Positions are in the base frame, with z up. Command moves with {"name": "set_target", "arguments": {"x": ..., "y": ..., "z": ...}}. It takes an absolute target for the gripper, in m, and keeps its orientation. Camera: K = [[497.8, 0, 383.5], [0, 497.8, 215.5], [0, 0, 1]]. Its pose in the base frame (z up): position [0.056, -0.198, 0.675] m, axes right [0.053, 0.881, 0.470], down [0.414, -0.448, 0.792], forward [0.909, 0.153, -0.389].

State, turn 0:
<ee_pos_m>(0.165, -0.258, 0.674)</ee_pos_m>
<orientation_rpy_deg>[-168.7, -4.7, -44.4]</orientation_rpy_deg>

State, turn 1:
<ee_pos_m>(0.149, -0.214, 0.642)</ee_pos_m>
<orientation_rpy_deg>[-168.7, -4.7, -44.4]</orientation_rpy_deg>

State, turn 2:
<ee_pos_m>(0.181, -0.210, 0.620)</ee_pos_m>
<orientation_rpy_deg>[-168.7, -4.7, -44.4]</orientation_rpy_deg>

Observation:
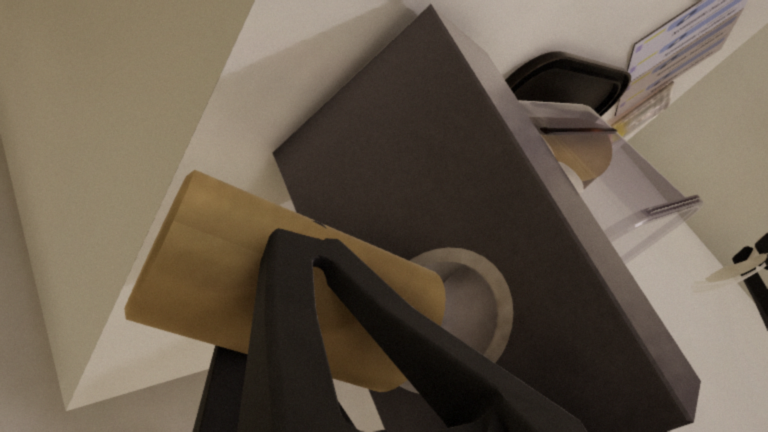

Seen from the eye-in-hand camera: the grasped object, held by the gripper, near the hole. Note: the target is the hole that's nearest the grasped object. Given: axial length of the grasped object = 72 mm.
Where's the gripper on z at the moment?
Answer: 0.620 m
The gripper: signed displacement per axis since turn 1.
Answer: (0.032, 0.004, -0.022)
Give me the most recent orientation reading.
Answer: [-168.7, -4.7, -44.4]
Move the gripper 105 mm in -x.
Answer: {"name": "set_target", "arguments": {"x": 0.076, "y": -0.210, "z": 0.620}}
